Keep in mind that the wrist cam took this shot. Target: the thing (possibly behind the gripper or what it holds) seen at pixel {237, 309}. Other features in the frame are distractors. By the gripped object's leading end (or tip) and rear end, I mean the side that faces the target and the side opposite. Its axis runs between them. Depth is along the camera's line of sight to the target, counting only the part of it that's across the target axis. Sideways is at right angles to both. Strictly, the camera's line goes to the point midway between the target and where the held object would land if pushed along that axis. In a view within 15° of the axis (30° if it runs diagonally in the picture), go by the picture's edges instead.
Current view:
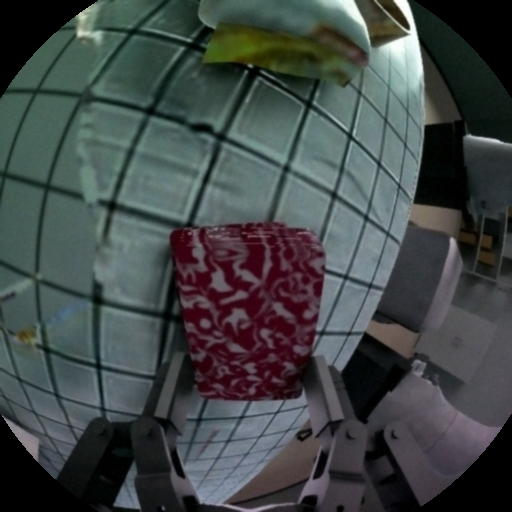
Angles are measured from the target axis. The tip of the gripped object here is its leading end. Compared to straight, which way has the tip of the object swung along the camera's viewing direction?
Away from the camera
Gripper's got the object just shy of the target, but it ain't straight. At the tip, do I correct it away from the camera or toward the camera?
Toward
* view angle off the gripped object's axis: 33°
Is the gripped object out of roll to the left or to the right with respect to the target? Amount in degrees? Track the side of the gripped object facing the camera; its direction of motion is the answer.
right, 2°
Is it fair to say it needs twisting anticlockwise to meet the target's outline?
Yes
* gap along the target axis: 14 mm
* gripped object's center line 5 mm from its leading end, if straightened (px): (251, 329)
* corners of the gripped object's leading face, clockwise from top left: (176, 229), (316, 228), (298, 382), (199, 383)
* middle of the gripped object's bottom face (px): (247, 324)
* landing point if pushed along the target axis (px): (238, 310)
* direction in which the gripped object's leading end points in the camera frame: [-0.03, -0.24, 0.97]
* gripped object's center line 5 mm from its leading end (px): (247, 330)
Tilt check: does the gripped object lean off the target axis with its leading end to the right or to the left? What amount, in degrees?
right, 18°
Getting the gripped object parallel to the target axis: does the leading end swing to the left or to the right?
left
